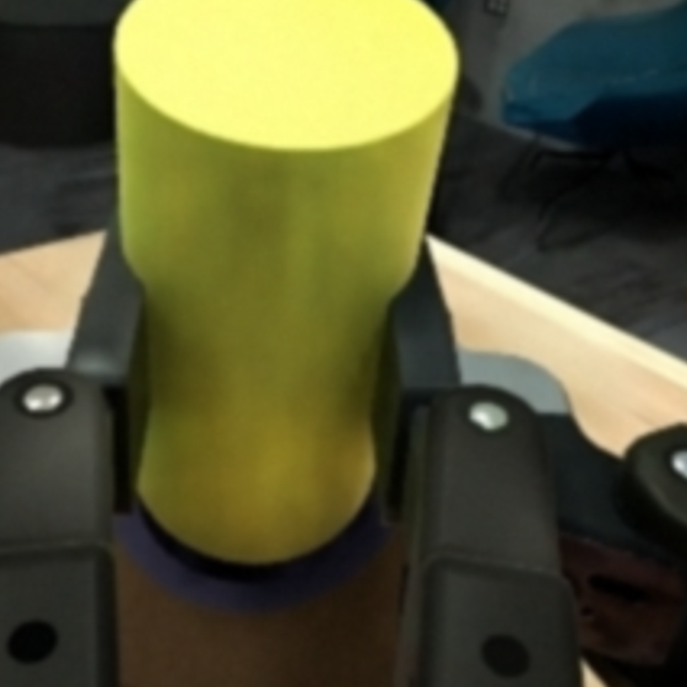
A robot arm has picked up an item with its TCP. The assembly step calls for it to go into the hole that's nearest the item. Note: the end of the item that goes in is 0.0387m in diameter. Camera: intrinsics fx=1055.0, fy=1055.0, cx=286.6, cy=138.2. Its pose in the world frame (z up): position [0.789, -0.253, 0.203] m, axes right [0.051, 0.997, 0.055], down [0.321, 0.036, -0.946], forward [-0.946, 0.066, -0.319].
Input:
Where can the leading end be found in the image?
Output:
(254, 447)
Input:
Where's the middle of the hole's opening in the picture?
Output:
(257, 458)
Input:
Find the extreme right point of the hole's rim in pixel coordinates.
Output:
(384, 436)
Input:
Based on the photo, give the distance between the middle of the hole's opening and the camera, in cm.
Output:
17.8 cm
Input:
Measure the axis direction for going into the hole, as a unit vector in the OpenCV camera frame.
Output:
[0.07, 0.77, 0.63]
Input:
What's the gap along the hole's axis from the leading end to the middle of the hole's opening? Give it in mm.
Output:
6.7 mm
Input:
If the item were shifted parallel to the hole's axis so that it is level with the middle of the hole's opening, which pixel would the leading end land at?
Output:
(258, 472)
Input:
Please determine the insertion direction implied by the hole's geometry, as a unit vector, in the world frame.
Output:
[-0.35, 0.14, -0.93]
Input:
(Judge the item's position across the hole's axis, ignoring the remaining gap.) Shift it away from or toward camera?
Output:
Away
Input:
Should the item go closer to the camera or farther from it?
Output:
Farther
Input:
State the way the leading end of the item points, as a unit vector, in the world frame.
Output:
[-0.34, 0.00, -0.94]
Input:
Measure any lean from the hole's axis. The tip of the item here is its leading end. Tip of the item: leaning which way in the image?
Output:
Left
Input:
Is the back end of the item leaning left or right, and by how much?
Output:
Right, 8°
